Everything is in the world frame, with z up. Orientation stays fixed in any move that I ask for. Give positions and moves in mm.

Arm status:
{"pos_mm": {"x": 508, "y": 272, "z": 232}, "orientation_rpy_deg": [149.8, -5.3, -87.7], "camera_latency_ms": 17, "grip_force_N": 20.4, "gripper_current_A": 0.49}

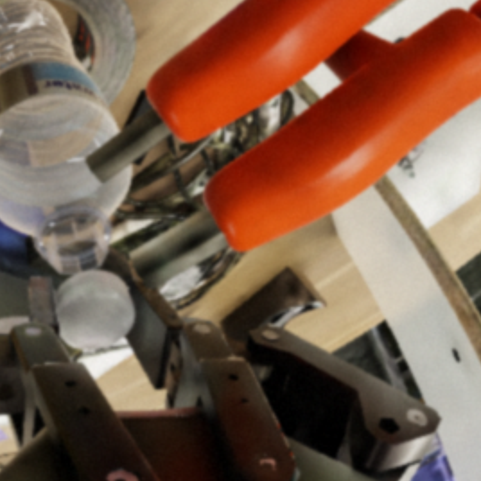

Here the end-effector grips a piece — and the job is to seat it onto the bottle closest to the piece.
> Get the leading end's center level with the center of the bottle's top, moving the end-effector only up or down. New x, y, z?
{"x": 508, "y": 272, "z": 214}
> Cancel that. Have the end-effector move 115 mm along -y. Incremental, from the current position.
{"x": 0, "y": -115, "z": 0}
